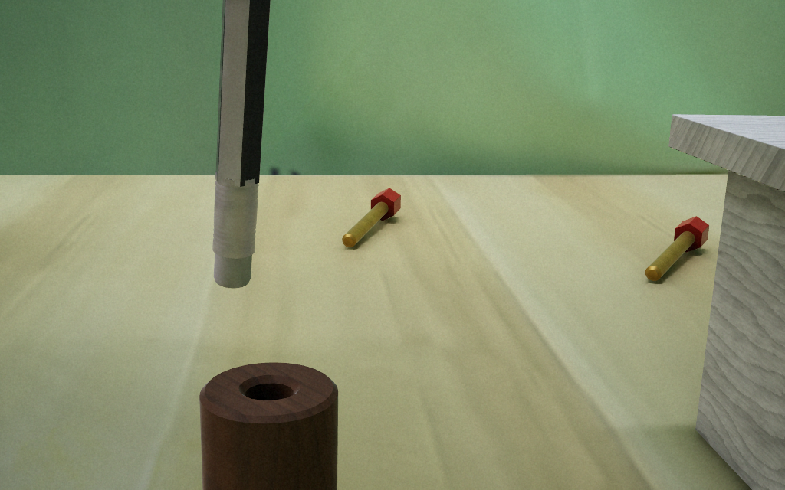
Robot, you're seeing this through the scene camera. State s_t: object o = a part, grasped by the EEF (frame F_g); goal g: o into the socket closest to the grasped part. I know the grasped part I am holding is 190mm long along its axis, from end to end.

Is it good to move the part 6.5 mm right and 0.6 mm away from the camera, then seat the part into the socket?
No. Tilt the part's rear end 3.9° left and 8.8° away from the camera, pivoting on its lower end. Then make that move, and push it straight in.
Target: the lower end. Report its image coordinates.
[232, 282]
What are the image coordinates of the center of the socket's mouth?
[269, 387]
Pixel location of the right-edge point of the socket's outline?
[296, 386]
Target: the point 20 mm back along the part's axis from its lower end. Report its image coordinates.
[237, 178]
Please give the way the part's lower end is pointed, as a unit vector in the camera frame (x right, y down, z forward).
[-0.12, 0.91, 0.40]
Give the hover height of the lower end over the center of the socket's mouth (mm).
21.2
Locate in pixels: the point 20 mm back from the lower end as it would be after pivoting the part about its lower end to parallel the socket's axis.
[229, 173]
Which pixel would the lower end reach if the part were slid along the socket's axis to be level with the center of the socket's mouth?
[234, 390]
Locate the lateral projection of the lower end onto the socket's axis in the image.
[268, 280]
